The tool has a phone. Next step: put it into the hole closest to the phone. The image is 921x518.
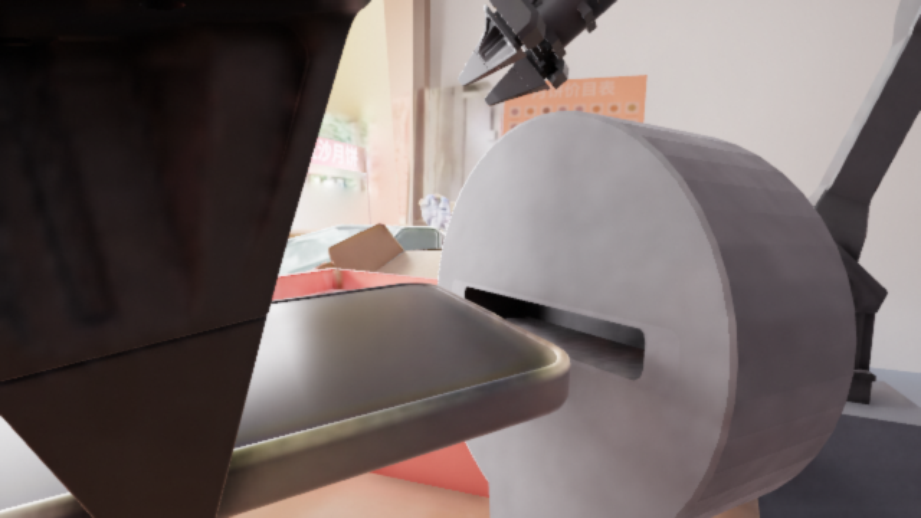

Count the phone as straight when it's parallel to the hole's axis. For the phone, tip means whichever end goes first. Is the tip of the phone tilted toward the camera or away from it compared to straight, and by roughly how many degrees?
Toward the camera, 2°
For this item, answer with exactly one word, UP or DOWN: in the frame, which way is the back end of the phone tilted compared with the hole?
DOWN
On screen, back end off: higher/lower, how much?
Lower, 6°
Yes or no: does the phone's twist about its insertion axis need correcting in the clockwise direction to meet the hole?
No
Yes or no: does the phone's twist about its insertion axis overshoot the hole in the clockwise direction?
Yes
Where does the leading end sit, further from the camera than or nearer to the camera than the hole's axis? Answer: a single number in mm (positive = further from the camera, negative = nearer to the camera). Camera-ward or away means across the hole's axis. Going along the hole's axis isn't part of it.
-0.6
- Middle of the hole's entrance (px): [534, 324]
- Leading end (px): [492, 327]
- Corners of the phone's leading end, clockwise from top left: [437, 282], [574, 350], [572, 392], [437, 311]
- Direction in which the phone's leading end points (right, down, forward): [0.86, -0.10, 0.50]
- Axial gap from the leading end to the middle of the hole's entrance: 15.6 mm
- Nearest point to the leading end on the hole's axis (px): [491, 327]
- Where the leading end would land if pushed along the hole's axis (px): [535, 323]
